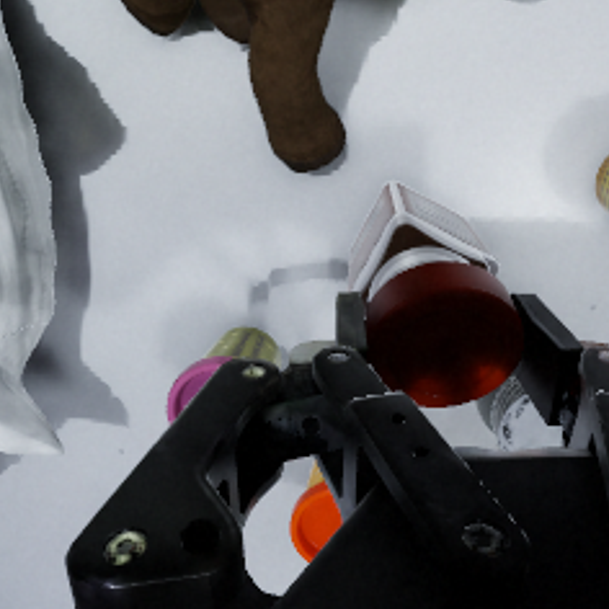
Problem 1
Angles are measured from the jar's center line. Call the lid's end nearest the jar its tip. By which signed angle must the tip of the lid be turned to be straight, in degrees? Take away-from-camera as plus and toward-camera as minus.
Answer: +16°
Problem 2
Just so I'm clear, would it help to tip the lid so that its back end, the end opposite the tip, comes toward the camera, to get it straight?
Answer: Yes
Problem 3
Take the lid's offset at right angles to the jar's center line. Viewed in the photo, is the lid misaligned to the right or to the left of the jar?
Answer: Right
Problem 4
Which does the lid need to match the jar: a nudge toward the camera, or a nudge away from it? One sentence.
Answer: It needs a nudge away from the camera.
